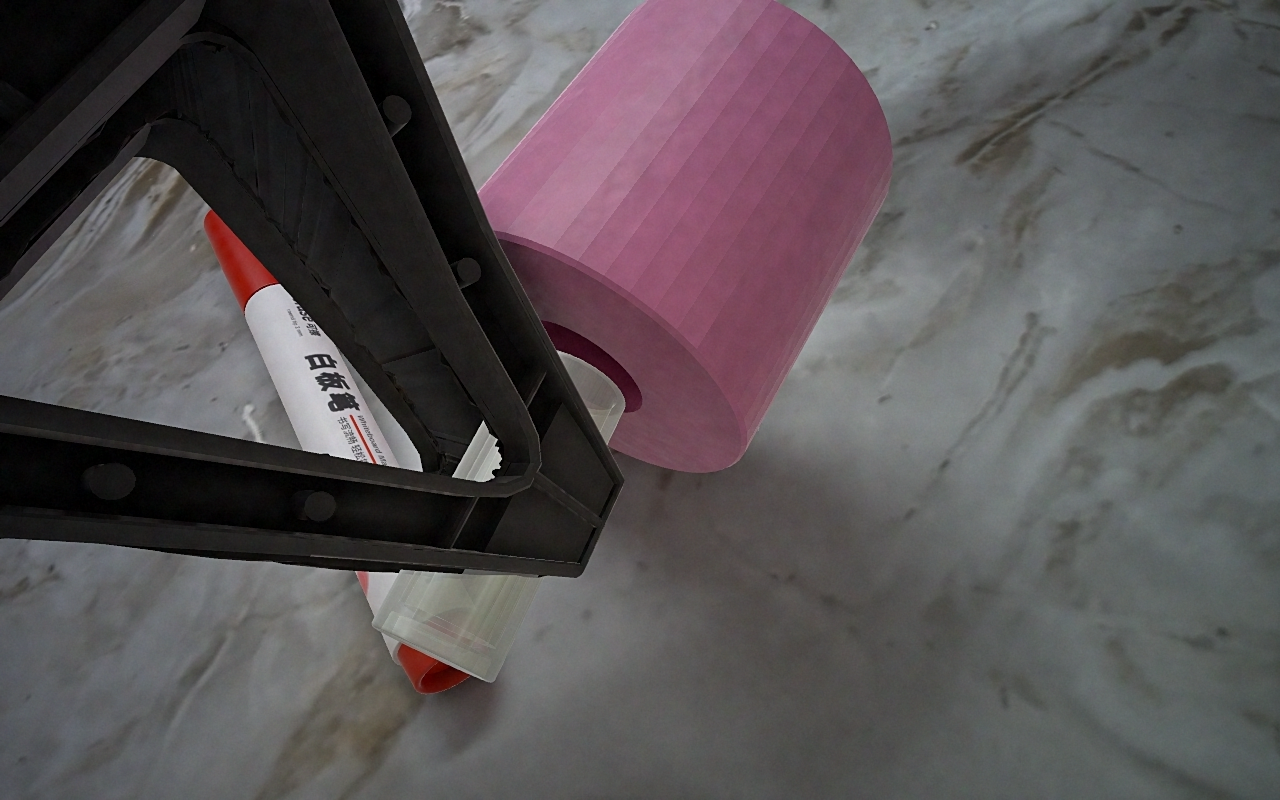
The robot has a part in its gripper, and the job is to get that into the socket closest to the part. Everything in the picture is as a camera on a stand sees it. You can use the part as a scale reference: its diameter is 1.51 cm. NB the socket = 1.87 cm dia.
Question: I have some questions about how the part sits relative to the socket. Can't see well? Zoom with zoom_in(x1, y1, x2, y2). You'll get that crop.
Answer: zoom_in(320, 220, 780, 680)
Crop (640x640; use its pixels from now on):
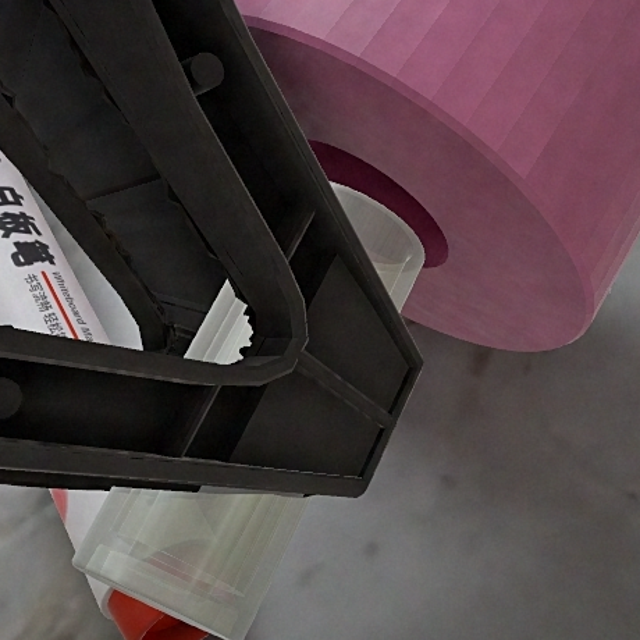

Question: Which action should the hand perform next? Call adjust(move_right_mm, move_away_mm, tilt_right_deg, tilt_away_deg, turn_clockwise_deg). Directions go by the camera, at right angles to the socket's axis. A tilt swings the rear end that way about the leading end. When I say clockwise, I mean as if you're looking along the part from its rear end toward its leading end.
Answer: adjust(-0.2, 0.3, -6, 3, 0)
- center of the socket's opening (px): [362, 206]
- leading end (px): [350, 225]
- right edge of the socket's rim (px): [444, 263]
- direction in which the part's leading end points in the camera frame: [0.39, -0.82, 0.41]
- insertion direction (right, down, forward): [0.50, -0.78, 0.37]
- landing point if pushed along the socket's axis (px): [364, 206]
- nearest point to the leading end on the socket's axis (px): [348, 225]
